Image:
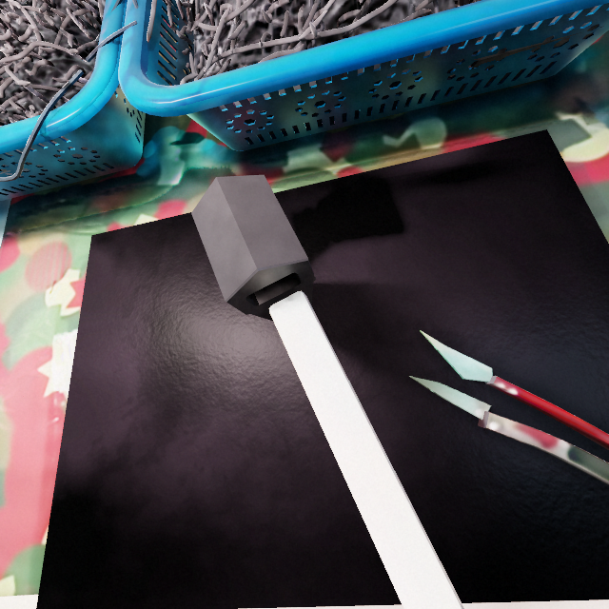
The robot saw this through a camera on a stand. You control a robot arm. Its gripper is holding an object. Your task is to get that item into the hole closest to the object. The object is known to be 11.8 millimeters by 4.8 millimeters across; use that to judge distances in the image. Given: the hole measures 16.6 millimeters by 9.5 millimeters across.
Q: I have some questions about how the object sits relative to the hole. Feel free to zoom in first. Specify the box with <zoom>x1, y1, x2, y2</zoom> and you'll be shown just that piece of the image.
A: <zoom>200, 220, 410, 430</zoom>
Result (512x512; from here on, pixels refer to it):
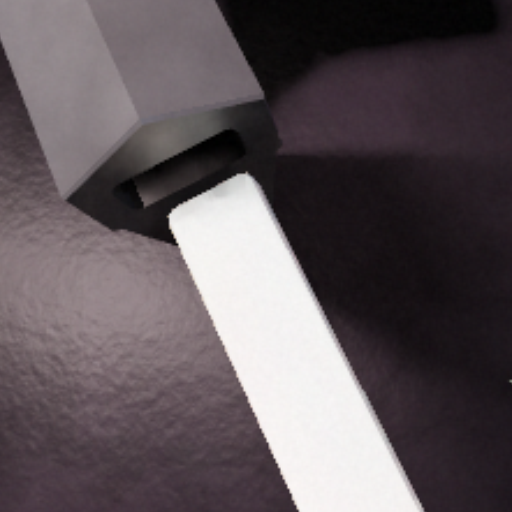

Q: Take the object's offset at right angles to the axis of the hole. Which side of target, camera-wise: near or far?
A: Far.

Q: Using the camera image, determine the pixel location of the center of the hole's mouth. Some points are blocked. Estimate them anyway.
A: (182, 171)

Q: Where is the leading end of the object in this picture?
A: (209, 193)

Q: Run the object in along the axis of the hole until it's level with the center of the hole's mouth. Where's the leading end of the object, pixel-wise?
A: (199, 172)

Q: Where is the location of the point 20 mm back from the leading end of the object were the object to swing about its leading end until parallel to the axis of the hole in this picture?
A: (278, 341)

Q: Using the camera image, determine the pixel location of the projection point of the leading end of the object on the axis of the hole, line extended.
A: (192, 193)
